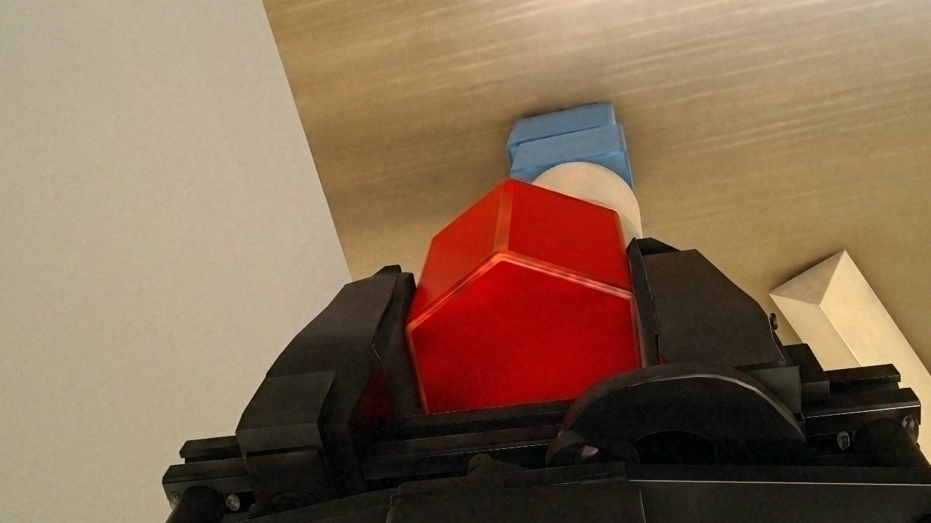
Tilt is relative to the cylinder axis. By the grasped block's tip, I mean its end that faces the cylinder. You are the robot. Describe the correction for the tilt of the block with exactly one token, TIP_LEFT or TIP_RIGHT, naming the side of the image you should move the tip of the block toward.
TIP_RIGHT
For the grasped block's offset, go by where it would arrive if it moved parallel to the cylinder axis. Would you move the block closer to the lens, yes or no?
No
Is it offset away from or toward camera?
Toward
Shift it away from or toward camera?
Away
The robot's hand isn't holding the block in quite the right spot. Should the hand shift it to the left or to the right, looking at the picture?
It should shift it to the right.
